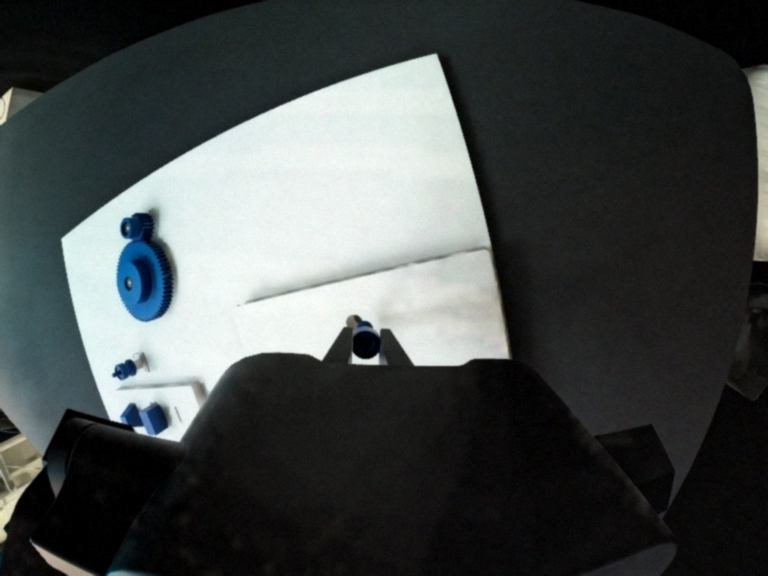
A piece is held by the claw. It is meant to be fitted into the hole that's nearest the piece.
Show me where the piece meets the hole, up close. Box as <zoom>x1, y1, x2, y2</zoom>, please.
<zoom>320, 280, 420, 380</zoom>
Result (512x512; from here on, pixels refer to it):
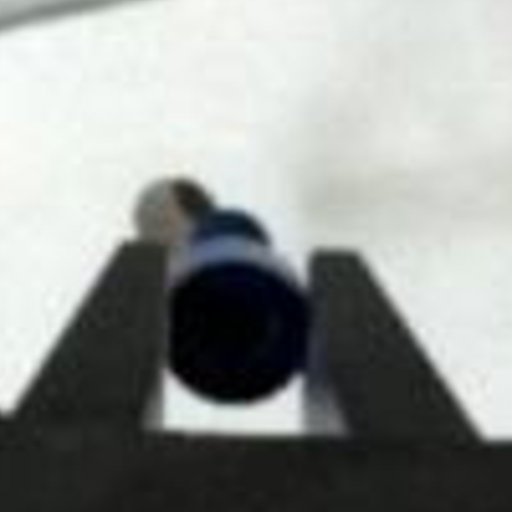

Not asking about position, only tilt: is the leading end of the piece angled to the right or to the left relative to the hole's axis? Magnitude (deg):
left, 16 degrees

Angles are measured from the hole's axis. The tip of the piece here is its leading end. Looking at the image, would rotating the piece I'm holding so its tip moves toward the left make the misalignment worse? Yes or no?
Yes

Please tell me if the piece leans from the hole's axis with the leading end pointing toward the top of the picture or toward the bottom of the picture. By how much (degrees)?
down, 2 degrees
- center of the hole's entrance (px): [176, 220]
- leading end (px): [229, 248]
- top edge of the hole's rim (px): [175, 177]
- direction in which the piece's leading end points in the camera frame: [-0.06, -0.13, 0.99]
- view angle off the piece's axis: 14 degrees
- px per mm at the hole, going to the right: 9.4
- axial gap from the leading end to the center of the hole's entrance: 7.8 mm
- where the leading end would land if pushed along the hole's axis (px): [249, 228]
